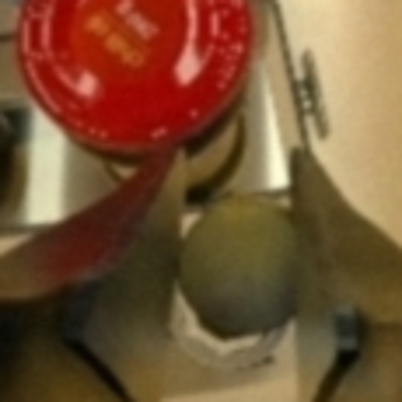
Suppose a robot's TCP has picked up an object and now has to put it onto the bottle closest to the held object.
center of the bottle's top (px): [227, 308]
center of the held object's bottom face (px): [248, 254]
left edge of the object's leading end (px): [186, 252]
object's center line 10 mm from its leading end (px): [246, 262]

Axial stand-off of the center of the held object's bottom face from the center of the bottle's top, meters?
Can't tell exactly from nearly end-on: about 0.000 to 0.011 m. A side view would settle it.
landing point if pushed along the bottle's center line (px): [247, 256]
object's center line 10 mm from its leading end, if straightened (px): [248, 250]

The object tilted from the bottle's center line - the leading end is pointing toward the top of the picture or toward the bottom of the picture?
up

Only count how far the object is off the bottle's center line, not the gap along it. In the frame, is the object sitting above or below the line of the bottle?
Above

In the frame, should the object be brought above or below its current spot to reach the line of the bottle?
Below
